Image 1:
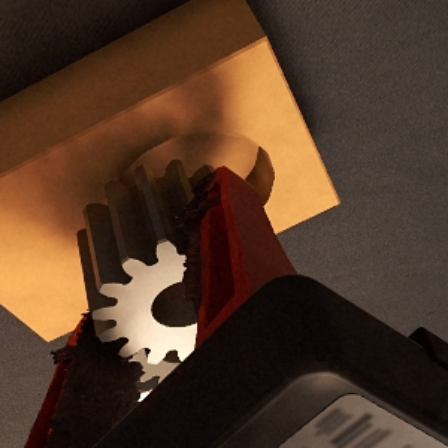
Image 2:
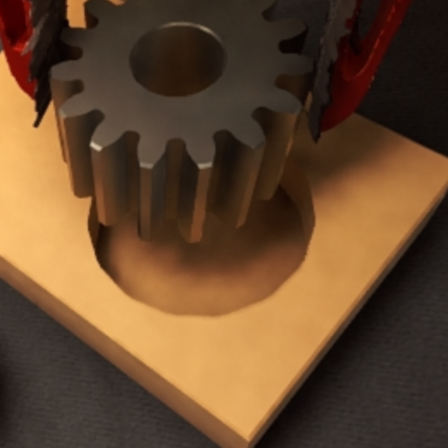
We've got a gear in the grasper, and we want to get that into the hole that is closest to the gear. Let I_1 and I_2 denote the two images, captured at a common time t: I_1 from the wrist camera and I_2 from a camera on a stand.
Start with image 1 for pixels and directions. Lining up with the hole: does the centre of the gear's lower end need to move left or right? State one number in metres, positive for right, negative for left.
+0.0104
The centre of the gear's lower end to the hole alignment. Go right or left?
right
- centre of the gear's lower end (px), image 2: [171, 148]
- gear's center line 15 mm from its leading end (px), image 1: [174, 269]
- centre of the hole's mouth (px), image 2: [196, 213]
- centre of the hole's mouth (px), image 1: [194, 195]
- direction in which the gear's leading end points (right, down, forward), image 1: [-0.21, -0.59, 0.78]
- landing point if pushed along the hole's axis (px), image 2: [173, 172]
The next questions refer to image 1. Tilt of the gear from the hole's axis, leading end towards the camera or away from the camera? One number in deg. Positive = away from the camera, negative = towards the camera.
+5
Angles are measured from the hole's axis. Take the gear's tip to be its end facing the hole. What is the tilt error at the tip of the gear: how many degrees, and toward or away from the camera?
5° away from the camera
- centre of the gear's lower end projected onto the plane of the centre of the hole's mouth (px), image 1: [154, 200]
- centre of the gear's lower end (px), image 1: [161, 226]
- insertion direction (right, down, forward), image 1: [-0.22, -0.66, 0.72]
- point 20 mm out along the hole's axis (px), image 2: [196, 162]
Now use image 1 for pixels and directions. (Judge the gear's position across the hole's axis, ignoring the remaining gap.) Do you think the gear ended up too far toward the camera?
Yes
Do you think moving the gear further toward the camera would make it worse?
Yes
